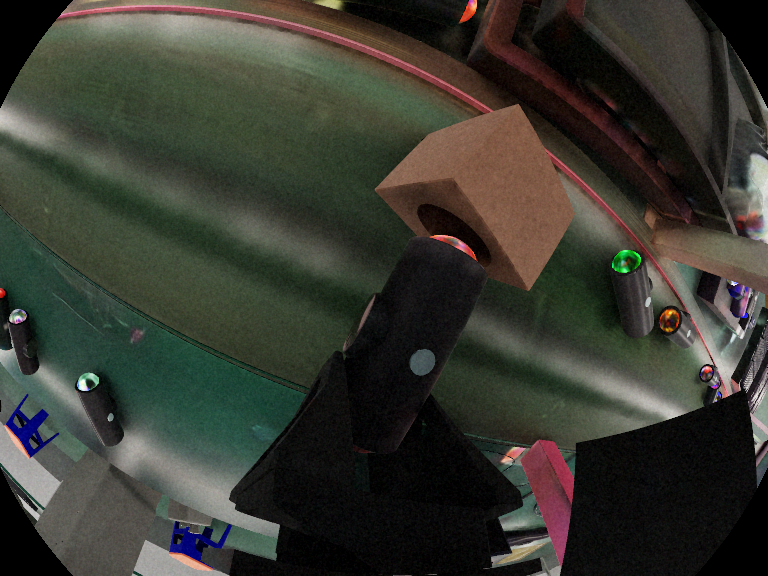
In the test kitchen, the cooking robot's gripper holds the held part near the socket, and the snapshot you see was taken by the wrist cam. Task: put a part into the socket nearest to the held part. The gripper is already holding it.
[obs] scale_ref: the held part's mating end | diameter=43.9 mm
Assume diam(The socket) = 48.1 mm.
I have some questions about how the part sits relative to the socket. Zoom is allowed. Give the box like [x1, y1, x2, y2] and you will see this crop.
[210, 120, 590, 500]
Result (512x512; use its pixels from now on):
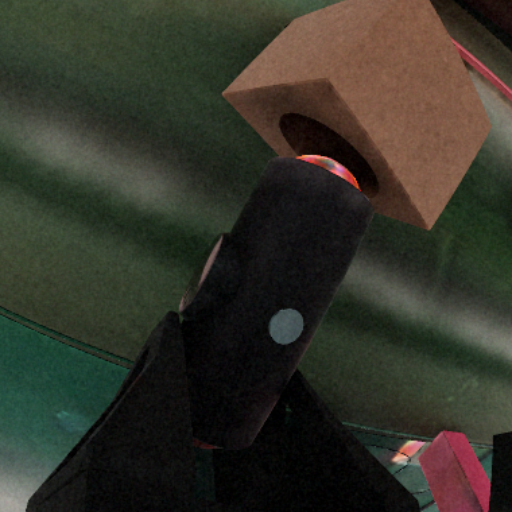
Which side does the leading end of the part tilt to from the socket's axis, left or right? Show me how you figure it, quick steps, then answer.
Leading end at (332, 164)
50 mm back along its center line: (272, 283)
If it were straight, that would be at (249, 267)
The difference has a component of 27.9 px right
At about 2.78 px/mm, that's 27.9 / 2.78 = 10.0 mm
Its rear end leans asin(10.0 / 50) = 12° that way, so its leading end points left
Final answer: Left
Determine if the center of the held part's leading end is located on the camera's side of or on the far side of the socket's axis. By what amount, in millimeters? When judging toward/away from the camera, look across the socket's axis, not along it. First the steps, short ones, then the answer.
Leading end at (332, 164), socket at (327, 157)
Gap along the axis ≈ 2.2 mm
Pushed straight in, it lands at (336, 159)
Its miss has a component of 3.5 px towards the camera
Scale that way ≈ 0.92 px/mm
Offset = 3.5 / 0.92 = 3.8 mm
Final answer: Camera's side, 3.8 mm
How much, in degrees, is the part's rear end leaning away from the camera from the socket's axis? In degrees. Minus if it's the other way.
-1
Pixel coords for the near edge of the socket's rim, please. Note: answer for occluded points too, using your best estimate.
(342, 137)
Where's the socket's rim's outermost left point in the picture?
(279, 119)
